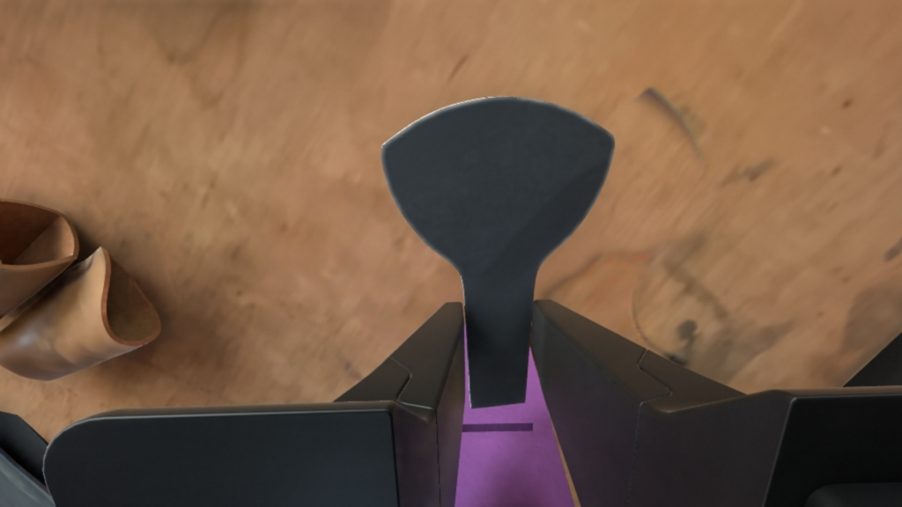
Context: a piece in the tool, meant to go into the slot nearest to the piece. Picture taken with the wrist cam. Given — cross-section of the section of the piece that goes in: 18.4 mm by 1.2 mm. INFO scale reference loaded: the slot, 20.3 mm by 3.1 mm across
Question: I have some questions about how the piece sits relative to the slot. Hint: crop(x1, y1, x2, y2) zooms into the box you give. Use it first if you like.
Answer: crop(310, 60, 720, 470)
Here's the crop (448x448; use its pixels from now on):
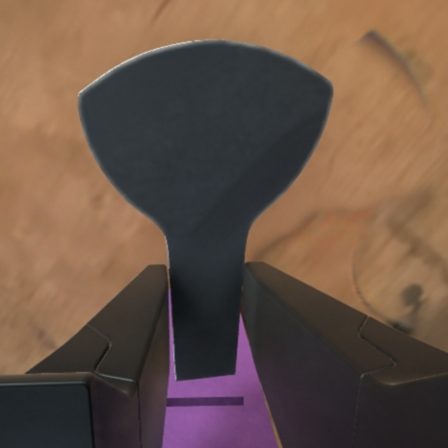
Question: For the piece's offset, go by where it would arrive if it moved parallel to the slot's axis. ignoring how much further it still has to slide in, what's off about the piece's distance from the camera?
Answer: it's too close
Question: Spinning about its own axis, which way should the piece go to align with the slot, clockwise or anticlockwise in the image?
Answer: It should go clockwise.
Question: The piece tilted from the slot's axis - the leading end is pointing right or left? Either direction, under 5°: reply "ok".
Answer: ok
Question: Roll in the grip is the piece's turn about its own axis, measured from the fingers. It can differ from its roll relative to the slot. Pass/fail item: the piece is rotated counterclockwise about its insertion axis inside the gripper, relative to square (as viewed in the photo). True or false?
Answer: True
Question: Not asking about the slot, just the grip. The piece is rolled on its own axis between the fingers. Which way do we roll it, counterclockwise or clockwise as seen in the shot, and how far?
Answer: Clockwise, 7°
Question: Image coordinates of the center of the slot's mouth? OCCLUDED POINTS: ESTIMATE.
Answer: (203, 401)
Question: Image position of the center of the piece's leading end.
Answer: (205, 376)
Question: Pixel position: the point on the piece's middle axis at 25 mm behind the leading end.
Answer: (206, 278)
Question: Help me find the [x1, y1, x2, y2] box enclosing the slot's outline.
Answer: [162, 396, 245, 406]
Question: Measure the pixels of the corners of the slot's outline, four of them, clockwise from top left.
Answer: (162, 398), (243, 396), (245, 405), (162, 406)
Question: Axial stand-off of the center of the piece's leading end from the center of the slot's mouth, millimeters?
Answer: 12.3 mm
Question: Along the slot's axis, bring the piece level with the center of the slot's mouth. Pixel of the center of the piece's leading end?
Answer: (205, 419)
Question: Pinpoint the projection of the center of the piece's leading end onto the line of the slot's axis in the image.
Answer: (203, 359)
